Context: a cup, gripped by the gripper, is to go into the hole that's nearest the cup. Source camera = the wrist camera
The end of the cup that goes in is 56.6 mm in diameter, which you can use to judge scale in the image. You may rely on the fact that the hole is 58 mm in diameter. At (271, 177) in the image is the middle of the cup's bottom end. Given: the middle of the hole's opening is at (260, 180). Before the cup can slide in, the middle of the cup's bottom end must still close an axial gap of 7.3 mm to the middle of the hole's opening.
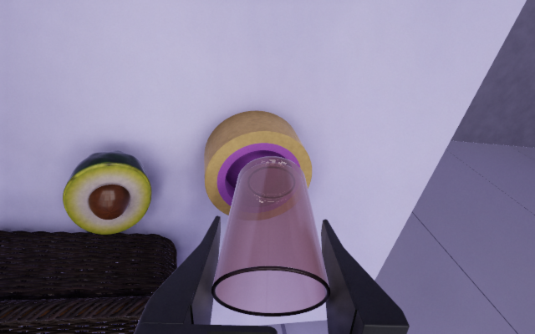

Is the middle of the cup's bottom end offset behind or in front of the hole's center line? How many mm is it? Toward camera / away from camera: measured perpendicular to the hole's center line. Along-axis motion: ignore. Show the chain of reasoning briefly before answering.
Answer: Leading end at (271, 177), hole at (260, 180)
Gap along the axis ≈ 7.3 mm
Pushed straight in, it lands at (269, 172)
Its miss has a component of 4.5 px toward the viewer
Scale that way ≈ 0.97 px/mm
Offset = 4.5 / 0.97 = 4.6 mm
Answer: 4.6 mm in front
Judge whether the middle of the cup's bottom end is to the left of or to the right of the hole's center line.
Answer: right
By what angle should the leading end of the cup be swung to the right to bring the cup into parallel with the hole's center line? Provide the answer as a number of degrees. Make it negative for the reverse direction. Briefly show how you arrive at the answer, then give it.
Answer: Leading end at (271, 177)
50 mm back along its center line: (271, 231)
If it were straight, that would be at (285, 220)
The difference has a component of 17.3 px to the left
At about 1.47 px/mm, that's 17.3 / 1.47 = 11.8 mm
Its tail end leans asin(11.8 / 50) = 14° that way, so its leading end points to the right
Answer: -14
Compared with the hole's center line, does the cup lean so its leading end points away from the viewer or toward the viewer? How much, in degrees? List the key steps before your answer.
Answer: If it were straight, the cup would be seen about 37° from end-on
It's seen about 47° from end-on
Its tail end leans 47 - 37 = 10° away from the viewer, so its leading end points toward the viewer
Answer: 10° toward
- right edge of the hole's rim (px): (293, 170)
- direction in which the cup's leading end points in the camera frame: [0.02, -0.71, 0.70]
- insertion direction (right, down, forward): [-0.18, -0.54, 0.82]
